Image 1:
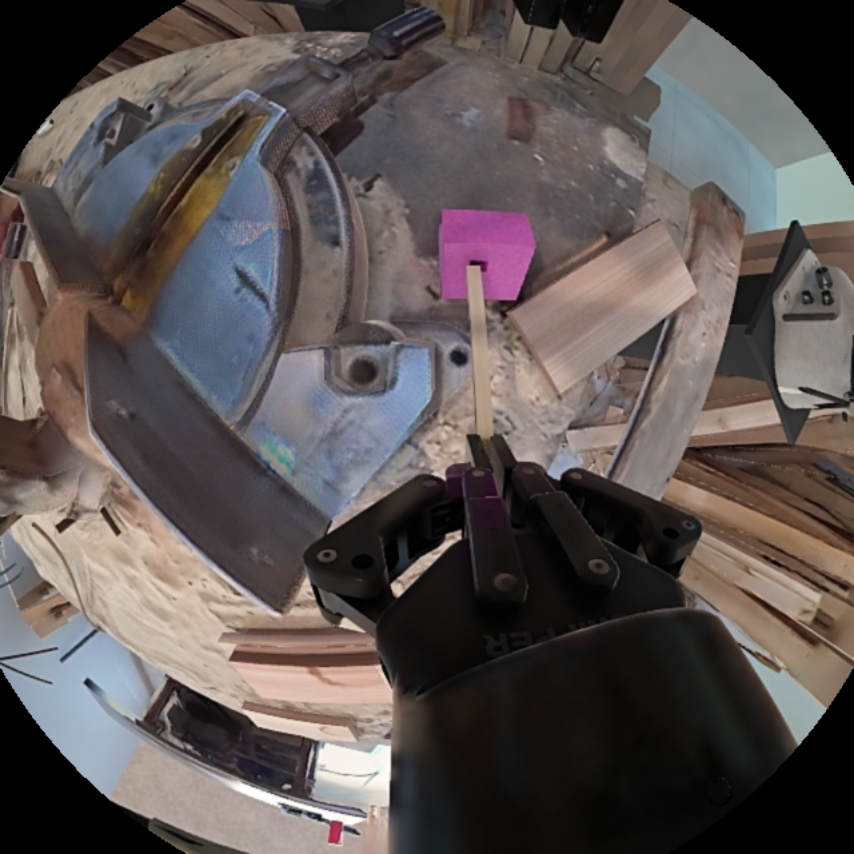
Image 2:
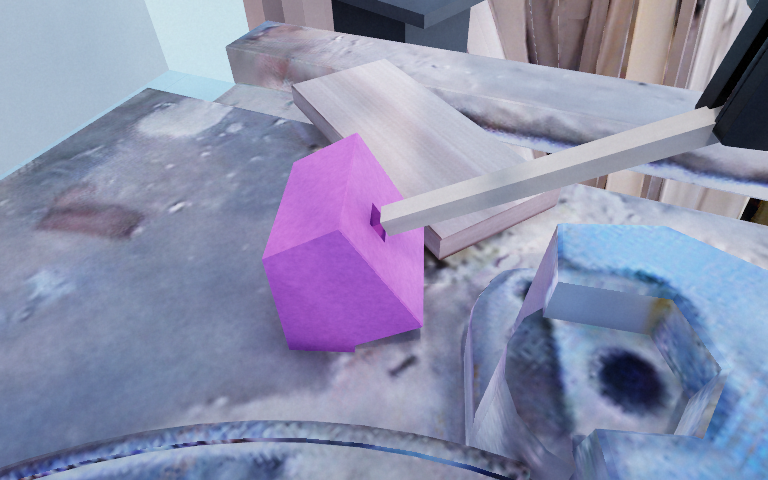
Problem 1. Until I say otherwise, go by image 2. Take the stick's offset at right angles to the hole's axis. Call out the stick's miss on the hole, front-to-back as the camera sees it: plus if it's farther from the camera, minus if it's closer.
-5.0 mm
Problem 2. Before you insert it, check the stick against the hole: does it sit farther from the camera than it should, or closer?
Closer
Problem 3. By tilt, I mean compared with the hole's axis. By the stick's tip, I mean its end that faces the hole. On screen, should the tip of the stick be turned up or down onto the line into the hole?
down
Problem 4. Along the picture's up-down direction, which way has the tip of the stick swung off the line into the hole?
Upward
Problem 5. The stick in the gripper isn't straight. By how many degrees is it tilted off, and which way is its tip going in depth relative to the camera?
4°, tip toward the camera
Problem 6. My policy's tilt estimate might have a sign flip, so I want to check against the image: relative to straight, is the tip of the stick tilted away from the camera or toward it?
The tip is tilted toward the camera.
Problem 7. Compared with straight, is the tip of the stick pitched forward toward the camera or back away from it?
The tip is pitched forward toward the camera.
